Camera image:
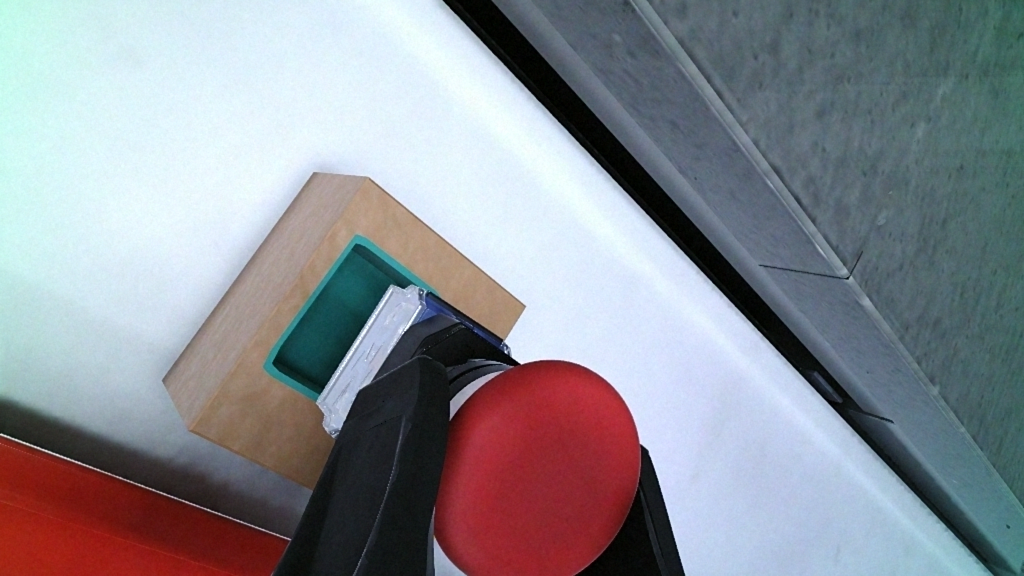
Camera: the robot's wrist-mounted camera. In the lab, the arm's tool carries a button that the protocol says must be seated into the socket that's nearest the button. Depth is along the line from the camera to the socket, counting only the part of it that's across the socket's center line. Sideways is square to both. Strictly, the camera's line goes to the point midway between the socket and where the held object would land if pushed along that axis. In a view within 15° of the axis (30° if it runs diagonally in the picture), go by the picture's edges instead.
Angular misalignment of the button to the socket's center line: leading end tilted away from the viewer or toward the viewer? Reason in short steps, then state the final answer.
If it were straight, the button would be seen about 29° from end-on
It's seen about 24° from end-on
Its rear end leans 29 - 24 = 5° toward the viewer, so its leading end points away from the viewer
=> away

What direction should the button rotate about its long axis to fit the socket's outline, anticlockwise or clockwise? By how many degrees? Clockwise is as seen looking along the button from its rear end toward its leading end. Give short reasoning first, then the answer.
Across its leading end, its midline runs from [363, 428] to [436, 312]
Matched to the socket, that would run from [361, 426] to [438, 314]
So it's rolled about 3° anticlockwise
=> 3 degrees clockwise

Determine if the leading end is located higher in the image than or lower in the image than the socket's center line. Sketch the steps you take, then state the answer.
Leading end at [400, 369], socket at [357, 330]
Gap along the axis ≈ 33.7 mm
Pushed straight in, it lands at [351, 339]
Its miss has a component of 10.8 px toward the bottom of the picture
Scale that way ≈ 3.55 px/mm
Offset = 10.8 / 3.55 = 3.0 mm
=> lower

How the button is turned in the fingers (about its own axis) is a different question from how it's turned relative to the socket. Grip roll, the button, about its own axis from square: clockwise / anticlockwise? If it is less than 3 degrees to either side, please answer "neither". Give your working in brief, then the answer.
Across its leading end, its midline runs from [363, 428] to [436, 312]
Square in the fingers, that would run from [370, 430] to [430, 309]
So it's rolled about 6° clockwise
=> clockwise

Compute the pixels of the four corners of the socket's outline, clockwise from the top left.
[356, 239], [436, 299], [359, 417], [267, 365]

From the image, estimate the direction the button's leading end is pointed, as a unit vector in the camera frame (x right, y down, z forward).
[-0.46, -0.15, 0.88]

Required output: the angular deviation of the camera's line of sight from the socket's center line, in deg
25

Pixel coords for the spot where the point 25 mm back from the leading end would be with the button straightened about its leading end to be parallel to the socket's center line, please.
[448, 399]
